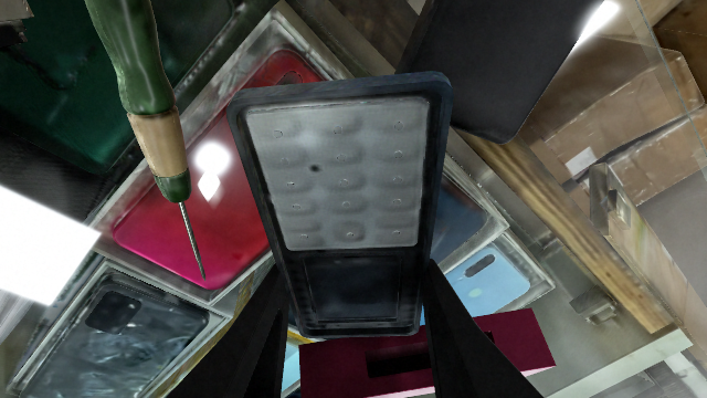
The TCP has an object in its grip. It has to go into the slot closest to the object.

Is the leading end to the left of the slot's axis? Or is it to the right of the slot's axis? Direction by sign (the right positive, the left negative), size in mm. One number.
-30.6

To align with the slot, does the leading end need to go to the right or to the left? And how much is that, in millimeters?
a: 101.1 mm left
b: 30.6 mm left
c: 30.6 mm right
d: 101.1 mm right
c

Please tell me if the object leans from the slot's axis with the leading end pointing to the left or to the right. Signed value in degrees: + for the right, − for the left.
+1

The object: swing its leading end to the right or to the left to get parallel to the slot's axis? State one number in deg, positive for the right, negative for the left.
-1

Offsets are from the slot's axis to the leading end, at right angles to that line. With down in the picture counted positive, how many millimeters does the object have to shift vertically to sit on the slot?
8.9 mm

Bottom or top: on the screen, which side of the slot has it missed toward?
top

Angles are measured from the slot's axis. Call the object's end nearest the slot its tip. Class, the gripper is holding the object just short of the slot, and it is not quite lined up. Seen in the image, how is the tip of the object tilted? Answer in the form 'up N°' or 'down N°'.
down 13°

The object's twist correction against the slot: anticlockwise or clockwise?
The twist correction is anticlockwise.

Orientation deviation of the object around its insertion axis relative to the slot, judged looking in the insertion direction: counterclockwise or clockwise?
clockwise

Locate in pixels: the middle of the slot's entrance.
[431, 354]

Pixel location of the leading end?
[358, 331]

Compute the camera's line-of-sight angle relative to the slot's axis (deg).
13

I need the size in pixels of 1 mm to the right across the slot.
2.4

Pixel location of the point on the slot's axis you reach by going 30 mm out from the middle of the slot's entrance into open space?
[444, 338]

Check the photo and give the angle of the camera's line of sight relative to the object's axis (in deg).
26

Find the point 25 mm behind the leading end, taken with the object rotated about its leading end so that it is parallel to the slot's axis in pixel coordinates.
[356, 316]

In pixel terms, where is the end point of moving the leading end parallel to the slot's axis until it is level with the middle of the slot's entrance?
[358, 332]
